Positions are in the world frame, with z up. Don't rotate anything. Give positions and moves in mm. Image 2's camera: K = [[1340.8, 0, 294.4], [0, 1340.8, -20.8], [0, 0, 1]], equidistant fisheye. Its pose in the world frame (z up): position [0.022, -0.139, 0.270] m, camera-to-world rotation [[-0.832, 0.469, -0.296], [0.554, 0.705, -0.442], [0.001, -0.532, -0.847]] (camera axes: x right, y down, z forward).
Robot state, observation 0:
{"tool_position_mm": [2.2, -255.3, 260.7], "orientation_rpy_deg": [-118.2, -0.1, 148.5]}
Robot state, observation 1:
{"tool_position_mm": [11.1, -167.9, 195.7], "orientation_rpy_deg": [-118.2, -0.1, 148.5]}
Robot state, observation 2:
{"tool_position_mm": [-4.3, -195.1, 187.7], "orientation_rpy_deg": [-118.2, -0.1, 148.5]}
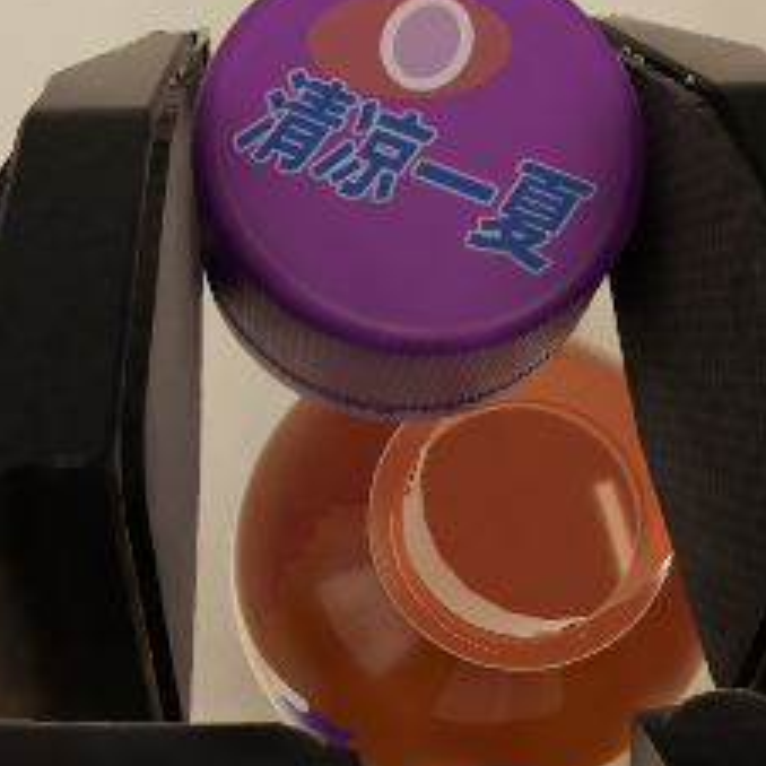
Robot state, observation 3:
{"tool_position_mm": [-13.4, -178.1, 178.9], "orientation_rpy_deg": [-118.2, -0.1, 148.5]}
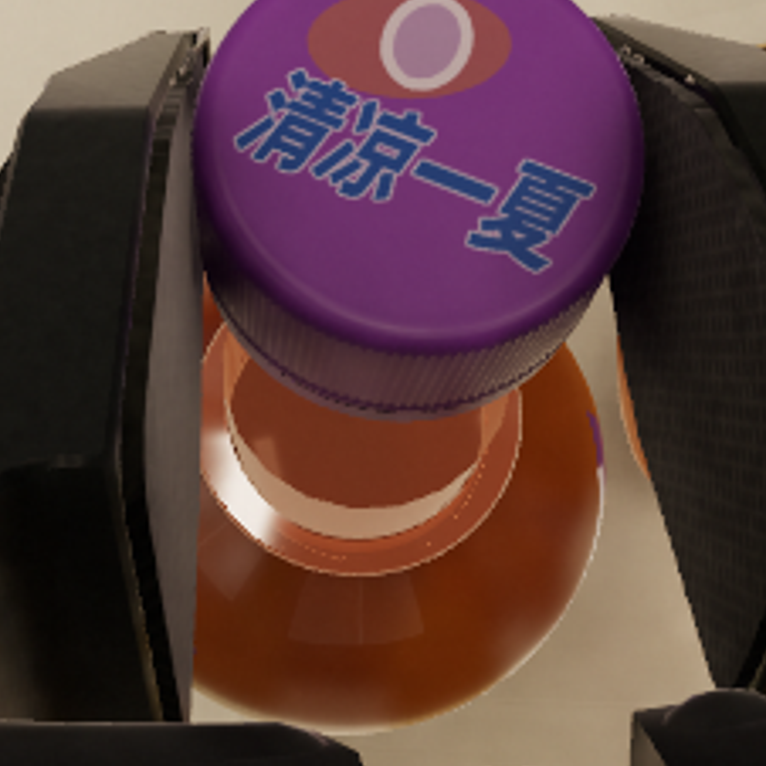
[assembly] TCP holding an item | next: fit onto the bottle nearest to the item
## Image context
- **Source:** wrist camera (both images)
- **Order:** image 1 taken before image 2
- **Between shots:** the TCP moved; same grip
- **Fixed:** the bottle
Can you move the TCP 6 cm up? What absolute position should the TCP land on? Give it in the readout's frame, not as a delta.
[-13.4, -178.1, 238.9]
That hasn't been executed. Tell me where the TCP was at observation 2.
[-4.3, -195.1, 187.7]
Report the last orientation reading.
[-118.2, -0.1, 148.5]
